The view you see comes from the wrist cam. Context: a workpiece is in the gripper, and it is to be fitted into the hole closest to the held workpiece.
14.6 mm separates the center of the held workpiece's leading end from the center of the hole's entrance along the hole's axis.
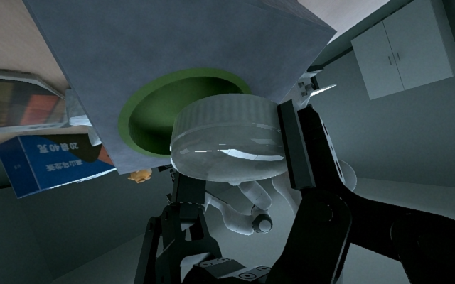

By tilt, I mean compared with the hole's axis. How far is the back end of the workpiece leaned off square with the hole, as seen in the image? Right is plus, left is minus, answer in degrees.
-22°
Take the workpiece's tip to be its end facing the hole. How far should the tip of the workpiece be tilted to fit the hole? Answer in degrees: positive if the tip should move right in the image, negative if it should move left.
-22°
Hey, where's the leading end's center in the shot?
[232, 133]
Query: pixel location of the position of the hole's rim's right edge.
[247, 104]
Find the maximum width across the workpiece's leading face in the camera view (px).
117 px
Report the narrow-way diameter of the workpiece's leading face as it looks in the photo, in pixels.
61 px
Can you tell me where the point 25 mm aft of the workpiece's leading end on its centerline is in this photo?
[232, 171]
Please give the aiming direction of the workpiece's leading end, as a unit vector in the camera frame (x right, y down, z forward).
[-0.01, -0.89, 0.45]
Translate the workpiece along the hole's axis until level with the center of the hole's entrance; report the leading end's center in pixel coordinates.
[223, 115]
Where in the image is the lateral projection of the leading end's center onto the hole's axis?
[202, 144]
